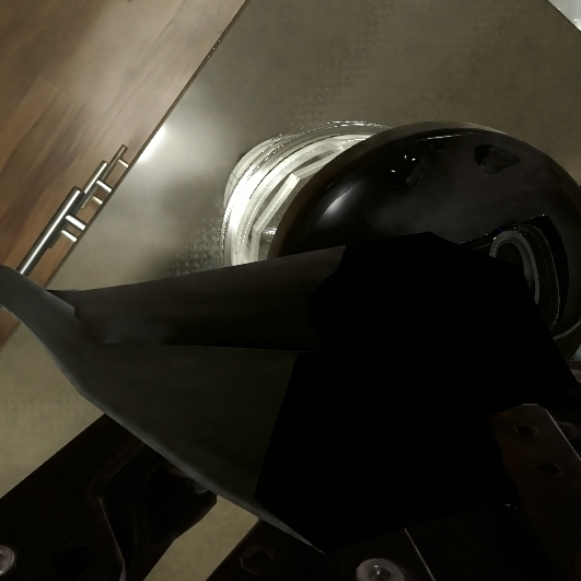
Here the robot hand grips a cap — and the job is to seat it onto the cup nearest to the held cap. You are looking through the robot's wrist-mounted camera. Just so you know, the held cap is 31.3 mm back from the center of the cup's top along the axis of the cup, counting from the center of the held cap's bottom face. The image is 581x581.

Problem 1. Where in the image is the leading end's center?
[422, 283]

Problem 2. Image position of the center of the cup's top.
[373, 273]

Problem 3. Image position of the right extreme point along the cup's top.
[493, 270]

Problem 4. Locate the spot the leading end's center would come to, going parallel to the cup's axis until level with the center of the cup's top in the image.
[387, 258]

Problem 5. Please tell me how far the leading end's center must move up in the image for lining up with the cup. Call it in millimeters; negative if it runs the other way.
-6

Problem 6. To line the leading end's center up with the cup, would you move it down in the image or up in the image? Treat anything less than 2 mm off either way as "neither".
down

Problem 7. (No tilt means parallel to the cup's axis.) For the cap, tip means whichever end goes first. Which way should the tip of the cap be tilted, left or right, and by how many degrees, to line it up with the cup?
Left, 2 degrees

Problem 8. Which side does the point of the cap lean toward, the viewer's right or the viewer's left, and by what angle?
The viewer's right, 2°

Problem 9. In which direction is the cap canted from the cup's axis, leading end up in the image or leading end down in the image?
up
